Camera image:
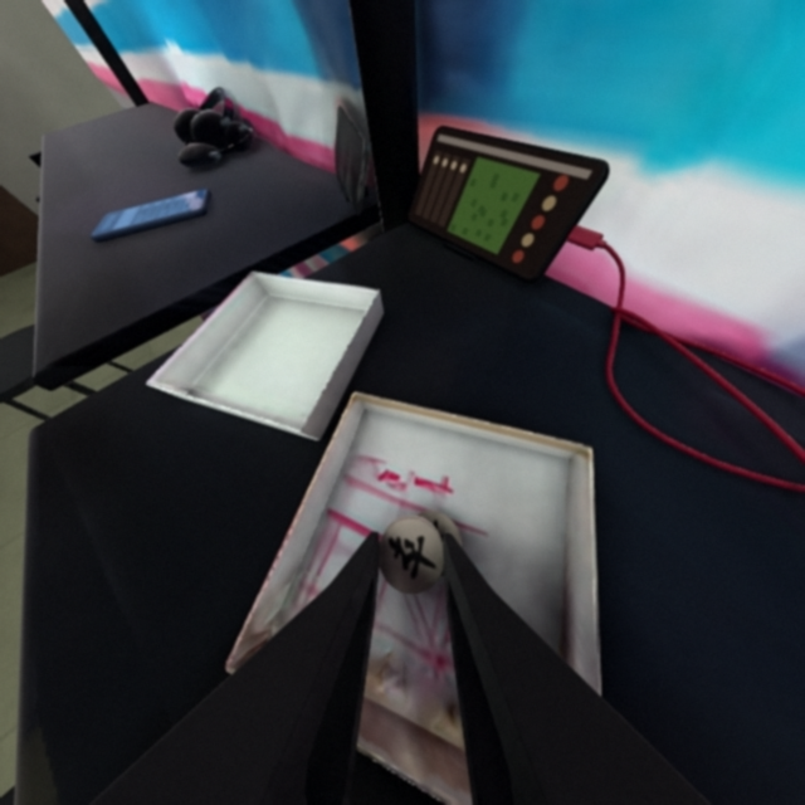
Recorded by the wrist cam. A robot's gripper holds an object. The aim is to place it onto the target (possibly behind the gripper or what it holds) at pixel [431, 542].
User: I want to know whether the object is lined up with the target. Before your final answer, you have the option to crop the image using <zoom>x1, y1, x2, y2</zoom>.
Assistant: <zoom>320, 460, 510, 650</zoom>
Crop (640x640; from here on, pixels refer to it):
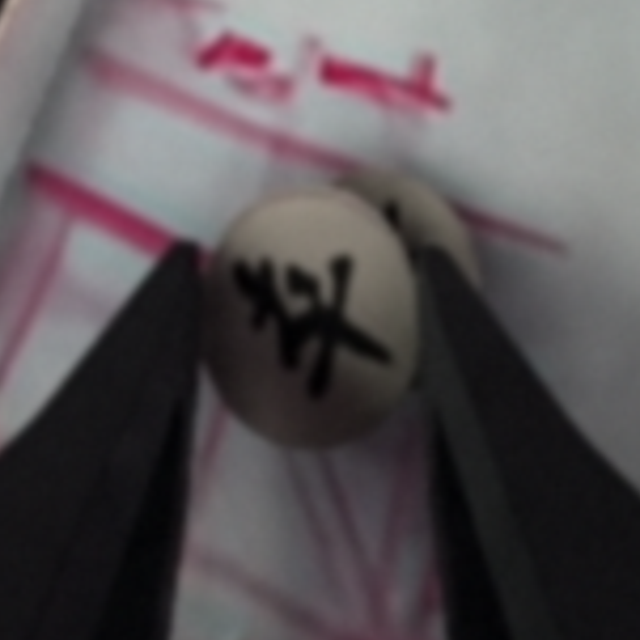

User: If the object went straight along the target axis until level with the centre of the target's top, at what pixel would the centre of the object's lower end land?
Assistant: [312, 294]

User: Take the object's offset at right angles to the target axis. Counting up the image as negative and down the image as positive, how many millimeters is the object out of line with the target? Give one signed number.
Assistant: +2.2 mm

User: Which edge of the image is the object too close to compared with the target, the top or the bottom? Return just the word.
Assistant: bottom

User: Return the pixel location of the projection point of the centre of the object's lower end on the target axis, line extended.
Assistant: [378, 276]

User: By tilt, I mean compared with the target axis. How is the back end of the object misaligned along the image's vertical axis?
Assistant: Tilted down

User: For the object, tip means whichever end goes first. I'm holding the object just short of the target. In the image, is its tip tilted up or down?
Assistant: Up

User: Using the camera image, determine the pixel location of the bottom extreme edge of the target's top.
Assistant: [384, 397]

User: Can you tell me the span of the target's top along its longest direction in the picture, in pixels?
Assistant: 230

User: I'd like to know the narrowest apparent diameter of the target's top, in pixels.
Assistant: 198

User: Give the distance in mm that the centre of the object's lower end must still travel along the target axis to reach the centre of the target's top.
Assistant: Unclear when looking along the axis: about 0 to 13 mm. A look from the side would settle it.

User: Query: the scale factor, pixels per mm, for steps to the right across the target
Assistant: 7.6

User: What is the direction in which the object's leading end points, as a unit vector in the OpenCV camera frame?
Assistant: [0.04, 0.30, 0.95]

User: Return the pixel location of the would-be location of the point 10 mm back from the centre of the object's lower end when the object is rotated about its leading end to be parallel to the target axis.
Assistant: [303, 298]

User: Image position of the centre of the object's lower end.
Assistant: [309, 295]
